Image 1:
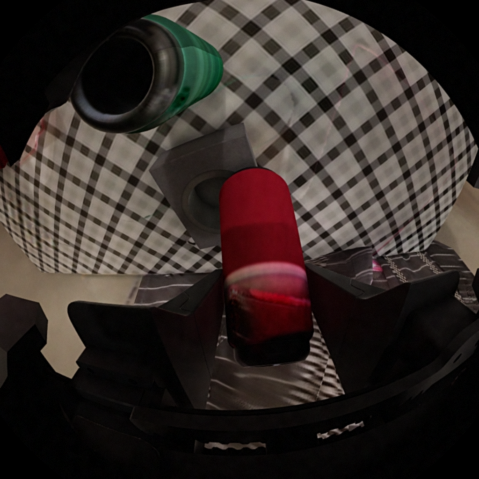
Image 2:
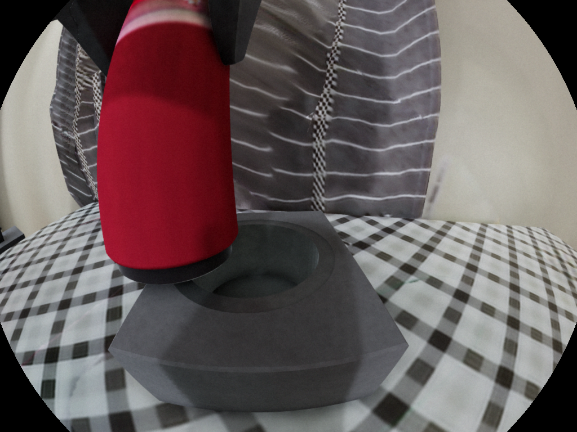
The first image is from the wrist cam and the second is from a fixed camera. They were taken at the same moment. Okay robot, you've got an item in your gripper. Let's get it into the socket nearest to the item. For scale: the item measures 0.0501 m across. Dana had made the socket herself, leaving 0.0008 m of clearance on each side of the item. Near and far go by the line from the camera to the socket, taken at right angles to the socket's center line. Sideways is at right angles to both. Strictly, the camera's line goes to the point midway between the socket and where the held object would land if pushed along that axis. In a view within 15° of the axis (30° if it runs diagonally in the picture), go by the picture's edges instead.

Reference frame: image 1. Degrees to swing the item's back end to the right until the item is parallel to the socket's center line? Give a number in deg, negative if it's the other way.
-1
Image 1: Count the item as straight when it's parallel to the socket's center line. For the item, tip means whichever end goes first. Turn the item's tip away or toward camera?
away
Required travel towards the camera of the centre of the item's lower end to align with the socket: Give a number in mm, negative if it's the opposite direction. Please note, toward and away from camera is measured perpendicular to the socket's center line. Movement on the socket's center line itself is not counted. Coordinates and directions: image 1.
-14.9
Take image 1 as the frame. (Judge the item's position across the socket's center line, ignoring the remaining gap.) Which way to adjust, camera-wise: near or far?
Far.
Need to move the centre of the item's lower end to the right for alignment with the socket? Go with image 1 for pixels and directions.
no
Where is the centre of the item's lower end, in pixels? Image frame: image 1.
(253, 191)
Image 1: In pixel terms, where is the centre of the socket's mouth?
(220, 205)
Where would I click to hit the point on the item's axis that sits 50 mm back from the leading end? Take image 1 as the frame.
(261, 246)
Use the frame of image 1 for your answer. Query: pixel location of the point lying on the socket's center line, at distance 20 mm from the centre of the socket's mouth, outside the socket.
(219, 222)
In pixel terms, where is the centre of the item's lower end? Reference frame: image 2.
(174, 254)
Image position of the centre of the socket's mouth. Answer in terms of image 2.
(251, 251)
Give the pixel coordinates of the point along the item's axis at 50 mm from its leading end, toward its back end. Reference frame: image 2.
(164, 114)
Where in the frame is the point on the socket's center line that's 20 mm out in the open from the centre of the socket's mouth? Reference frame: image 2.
(247, 201)
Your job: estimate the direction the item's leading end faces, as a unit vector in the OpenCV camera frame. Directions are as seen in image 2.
[-0.01, 0.97, 0.26]
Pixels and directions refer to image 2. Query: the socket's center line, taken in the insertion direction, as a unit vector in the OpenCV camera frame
[-0.01, 0.93, 0.37]
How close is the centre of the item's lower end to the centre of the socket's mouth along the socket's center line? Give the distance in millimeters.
3.1 mm
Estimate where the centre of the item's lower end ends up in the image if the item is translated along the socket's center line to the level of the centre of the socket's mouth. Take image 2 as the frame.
(176, 261)
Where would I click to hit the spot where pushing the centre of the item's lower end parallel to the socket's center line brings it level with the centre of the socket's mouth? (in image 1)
(253, 188)
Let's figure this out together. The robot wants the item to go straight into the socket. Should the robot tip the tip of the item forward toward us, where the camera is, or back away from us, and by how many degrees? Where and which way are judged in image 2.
Back away from us, 6 degrees.
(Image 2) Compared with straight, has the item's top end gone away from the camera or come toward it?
Away
